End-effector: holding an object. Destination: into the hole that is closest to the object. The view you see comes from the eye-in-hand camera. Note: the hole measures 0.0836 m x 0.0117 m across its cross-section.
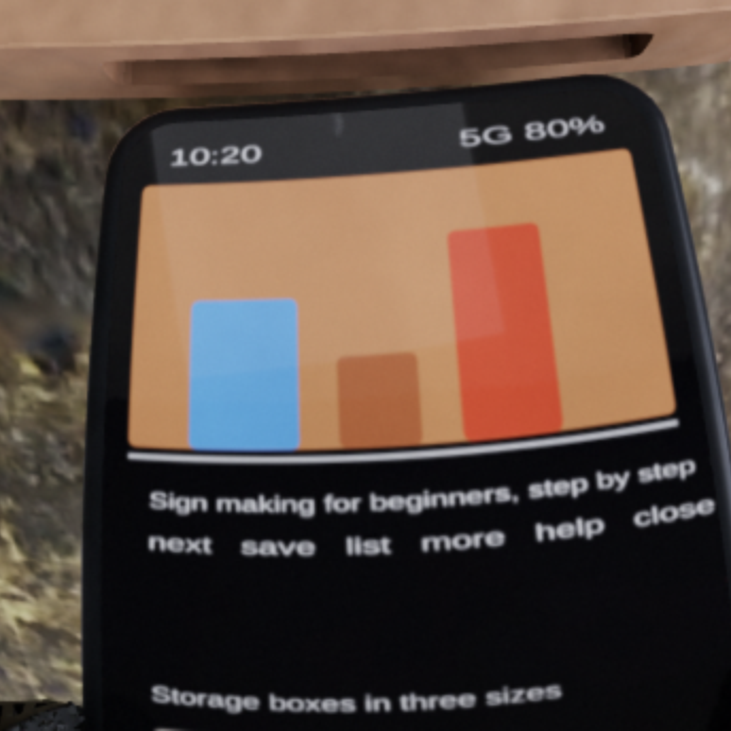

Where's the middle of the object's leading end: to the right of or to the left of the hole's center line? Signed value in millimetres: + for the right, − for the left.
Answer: 0.3
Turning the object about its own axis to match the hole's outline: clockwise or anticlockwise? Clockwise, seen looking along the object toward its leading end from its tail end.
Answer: clockwise
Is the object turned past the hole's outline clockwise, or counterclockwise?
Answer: counterclockwise
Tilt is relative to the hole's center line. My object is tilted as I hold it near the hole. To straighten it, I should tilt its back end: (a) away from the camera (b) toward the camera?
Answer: a
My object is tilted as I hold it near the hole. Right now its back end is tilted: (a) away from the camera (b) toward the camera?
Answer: b
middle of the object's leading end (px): (381, 104)
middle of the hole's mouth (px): (377, 64)
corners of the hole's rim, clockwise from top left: (95, 61), (658, 31), (638, 57), (117, 85)
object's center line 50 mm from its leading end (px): (400, 445)
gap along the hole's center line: 5.8 mm
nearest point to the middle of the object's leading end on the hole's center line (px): (379, 101)
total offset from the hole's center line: 1.6 mm
